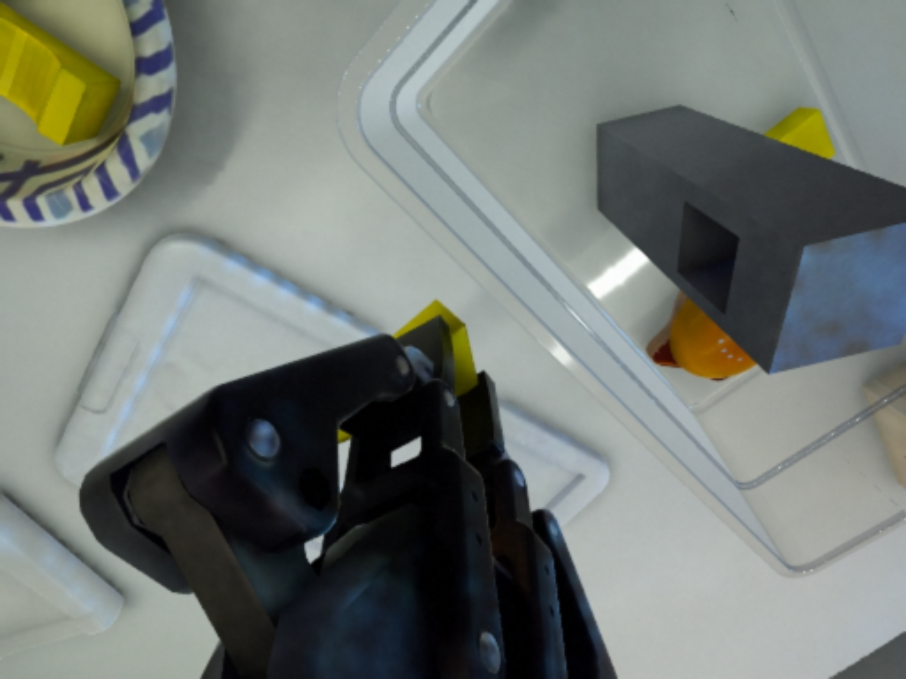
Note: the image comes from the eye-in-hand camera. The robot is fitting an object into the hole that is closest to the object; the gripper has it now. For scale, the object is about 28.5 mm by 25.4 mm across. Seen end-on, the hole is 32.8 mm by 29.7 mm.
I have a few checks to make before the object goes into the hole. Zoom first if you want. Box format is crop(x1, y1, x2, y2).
crop(410, 60, 830, 480)
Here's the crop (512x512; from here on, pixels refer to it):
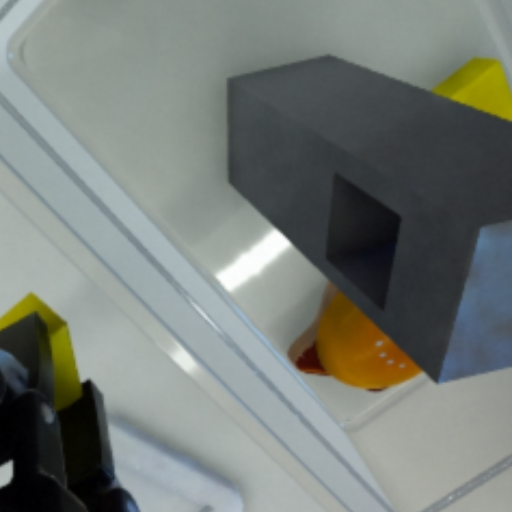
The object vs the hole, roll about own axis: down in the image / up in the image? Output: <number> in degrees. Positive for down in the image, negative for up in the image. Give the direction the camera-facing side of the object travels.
-10.0
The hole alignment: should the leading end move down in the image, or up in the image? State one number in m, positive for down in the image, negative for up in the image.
-0.010
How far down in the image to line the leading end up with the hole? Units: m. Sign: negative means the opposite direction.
-0.010
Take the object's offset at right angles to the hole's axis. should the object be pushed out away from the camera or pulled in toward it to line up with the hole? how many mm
pulled in toward the camera, 3 mm
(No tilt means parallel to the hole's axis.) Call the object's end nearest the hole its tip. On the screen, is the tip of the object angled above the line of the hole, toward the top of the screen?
Yes
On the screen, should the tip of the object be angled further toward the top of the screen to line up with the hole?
No
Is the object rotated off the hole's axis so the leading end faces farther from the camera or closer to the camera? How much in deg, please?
Farther, 13.7°
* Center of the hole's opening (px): (358, 240)
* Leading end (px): (58, 343)
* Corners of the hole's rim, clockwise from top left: (334, 171), (401, 216), (383, 312), (325, 258)
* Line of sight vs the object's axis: 76.1°
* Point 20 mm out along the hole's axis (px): (291, 255)
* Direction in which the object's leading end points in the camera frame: [0.91, -0.34, 0.23]
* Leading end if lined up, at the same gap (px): (50, 311)
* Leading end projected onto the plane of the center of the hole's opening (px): (360, 273)
